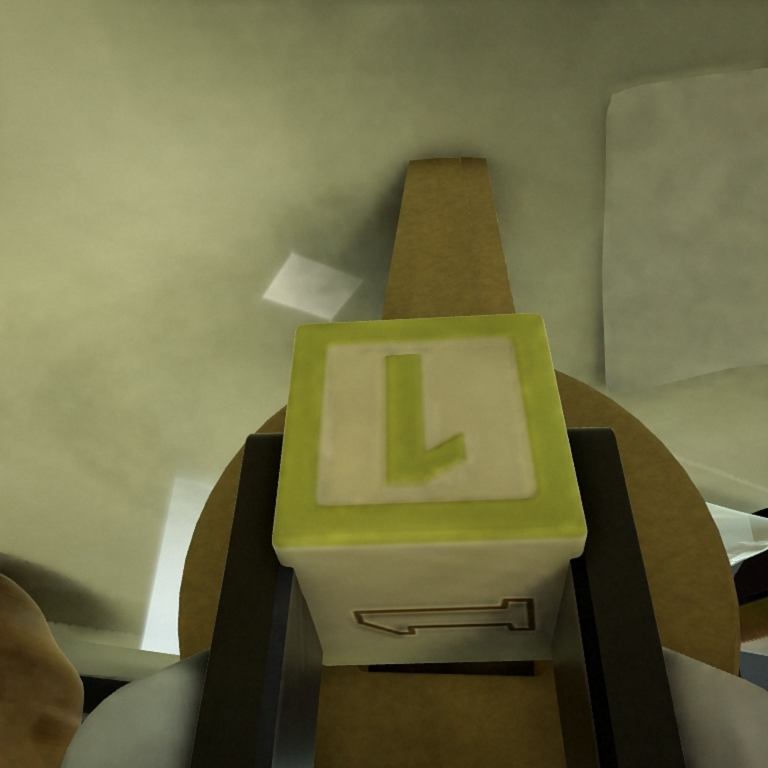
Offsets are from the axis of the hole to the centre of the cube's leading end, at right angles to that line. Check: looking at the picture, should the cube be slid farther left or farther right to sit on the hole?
Farther right
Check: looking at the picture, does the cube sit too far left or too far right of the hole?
Too far left
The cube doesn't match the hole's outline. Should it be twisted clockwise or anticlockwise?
clockwise
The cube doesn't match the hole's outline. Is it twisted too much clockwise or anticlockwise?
anticlockwise
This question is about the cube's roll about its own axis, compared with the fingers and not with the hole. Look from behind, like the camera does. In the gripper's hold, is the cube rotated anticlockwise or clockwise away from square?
It's rotated anticlockwise by 2 degrees.
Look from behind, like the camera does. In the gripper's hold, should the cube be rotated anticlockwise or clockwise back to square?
It should be rotated clockwise by 2 degrees.
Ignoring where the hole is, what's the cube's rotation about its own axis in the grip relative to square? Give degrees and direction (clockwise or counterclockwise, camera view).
2° counterclockwise
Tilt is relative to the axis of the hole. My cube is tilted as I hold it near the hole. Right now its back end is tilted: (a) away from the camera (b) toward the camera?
a
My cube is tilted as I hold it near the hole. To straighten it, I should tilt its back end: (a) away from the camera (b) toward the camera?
b
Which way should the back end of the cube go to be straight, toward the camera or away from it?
Toward the camera, by 11°.
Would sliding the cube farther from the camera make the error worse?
No
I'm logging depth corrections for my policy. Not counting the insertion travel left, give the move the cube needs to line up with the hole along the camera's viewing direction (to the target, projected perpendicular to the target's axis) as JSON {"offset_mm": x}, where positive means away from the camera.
{"offset_mm": 7.2}
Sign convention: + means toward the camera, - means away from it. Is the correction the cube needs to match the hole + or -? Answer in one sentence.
The correction is -.
